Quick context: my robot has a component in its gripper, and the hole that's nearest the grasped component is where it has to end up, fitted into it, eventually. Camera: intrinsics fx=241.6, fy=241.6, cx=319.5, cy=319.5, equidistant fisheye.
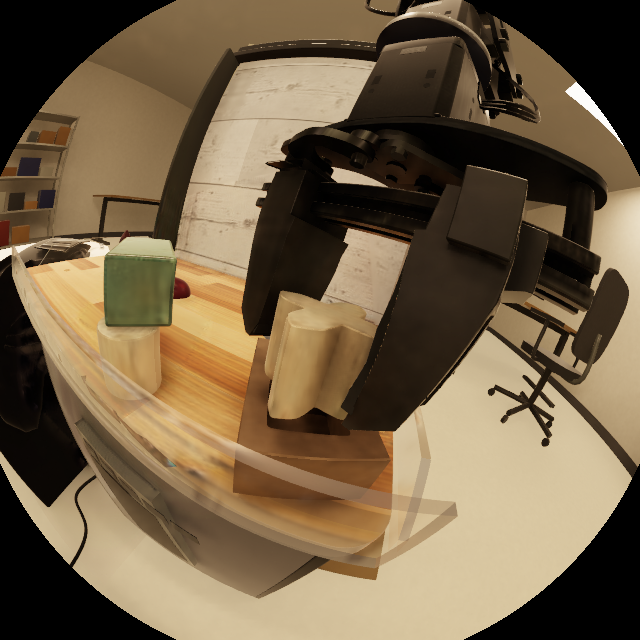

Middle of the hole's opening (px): [307, 405]
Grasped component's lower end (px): [309, 391]
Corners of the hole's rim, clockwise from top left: [269, 378], [336, 388], [351, 436], [266, 427]
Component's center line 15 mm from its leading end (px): [323, 346]
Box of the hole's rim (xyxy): [266, 378, 351, 436]
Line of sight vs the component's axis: 54°
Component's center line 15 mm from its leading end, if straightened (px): [323, 346]
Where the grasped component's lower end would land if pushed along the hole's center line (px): [300, 417]

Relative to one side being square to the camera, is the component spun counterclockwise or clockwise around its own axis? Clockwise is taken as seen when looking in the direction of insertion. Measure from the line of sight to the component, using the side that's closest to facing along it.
Counterclockwise

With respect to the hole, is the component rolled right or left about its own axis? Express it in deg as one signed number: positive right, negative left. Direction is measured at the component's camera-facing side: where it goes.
7

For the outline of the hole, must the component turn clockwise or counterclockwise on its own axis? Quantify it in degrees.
7° clockwise

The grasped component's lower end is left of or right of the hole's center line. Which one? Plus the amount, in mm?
1 mm left

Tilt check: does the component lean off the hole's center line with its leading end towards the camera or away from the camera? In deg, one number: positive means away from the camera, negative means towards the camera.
0

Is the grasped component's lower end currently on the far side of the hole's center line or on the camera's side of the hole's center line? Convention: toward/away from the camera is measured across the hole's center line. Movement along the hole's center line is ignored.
Camera's side

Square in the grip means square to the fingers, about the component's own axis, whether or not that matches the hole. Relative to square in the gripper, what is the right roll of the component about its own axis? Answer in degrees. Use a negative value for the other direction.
-31
